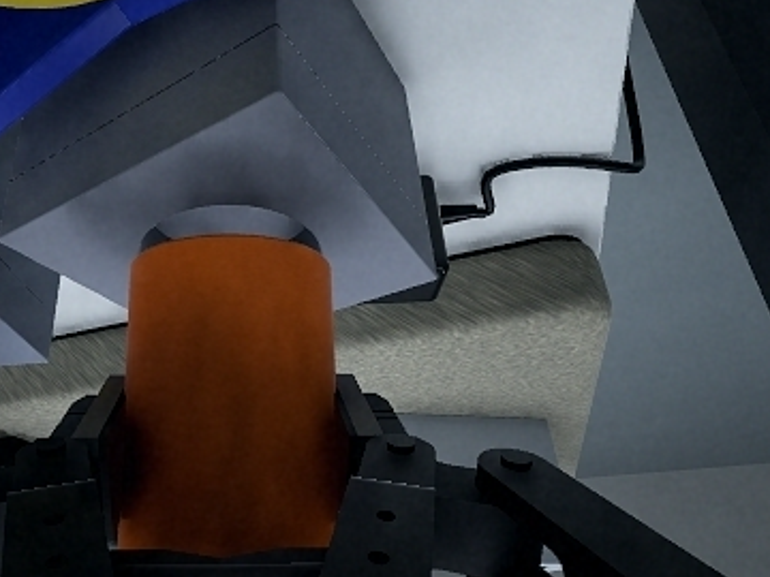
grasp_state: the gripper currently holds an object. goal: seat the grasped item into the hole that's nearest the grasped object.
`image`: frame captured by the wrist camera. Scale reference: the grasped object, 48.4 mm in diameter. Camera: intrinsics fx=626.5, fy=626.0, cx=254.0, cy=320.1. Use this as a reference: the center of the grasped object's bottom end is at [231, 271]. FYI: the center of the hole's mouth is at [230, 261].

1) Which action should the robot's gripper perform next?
Swing the object's back end 11.9° toward the viewer, pivoting on its leading end. Move the object 23.3 mm away from the viewer. Then push it straight in.
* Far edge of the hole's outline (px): [230, 304]
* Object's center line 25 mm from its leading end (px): [231, 372]
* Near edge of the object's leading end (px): [231, 232]
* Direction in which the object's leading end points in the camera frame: [-0.01, -0.97, 0.26]
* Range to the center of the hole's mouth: 18.2 cm
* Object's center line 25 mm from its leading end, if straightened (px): [230, 366]
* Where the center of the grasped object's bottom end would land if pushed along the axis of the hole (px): [231, 212]
